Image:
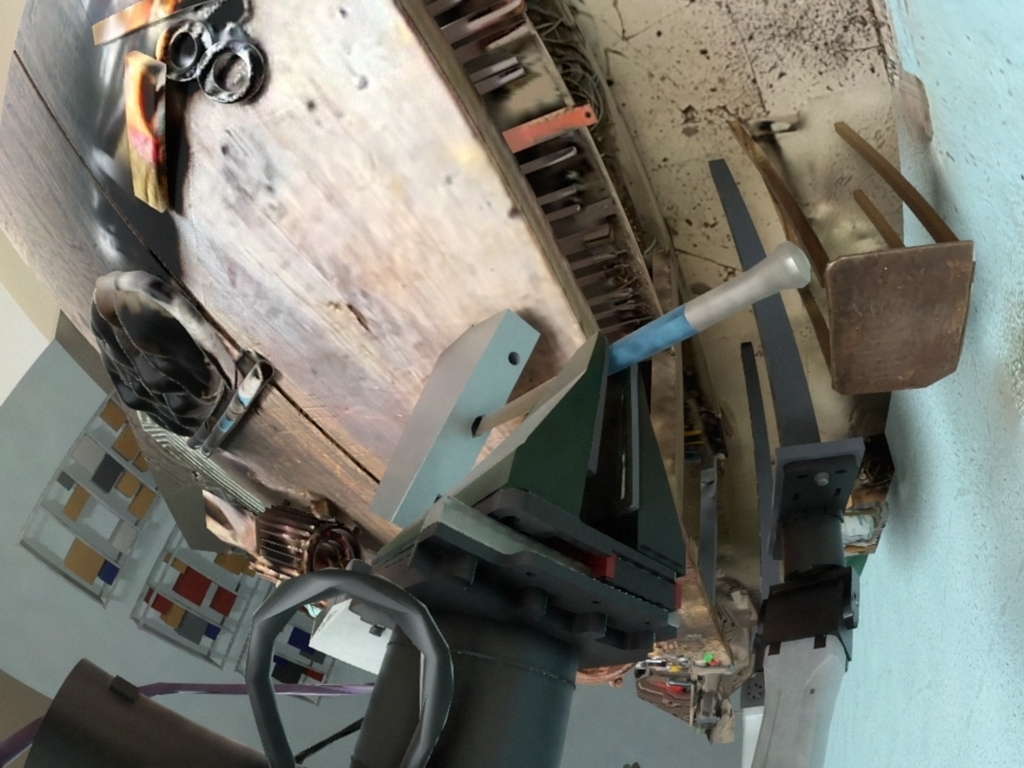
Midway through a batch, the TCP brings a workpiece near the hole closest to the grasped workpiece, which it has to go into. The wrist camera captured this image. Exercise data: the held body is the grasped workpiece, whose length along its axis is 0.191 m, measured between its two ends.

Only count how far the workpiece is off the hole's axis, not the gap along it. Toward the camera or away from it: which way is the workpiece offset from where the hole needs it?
Toward

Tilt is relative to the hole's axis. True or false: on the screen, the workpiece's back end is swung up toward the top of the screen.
True

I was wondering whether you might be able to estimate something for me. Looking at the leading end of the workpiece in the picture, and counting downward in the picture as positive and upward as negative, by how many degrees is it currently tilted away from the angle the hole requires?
+10°

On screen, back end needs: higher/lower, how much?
Lower, 10°
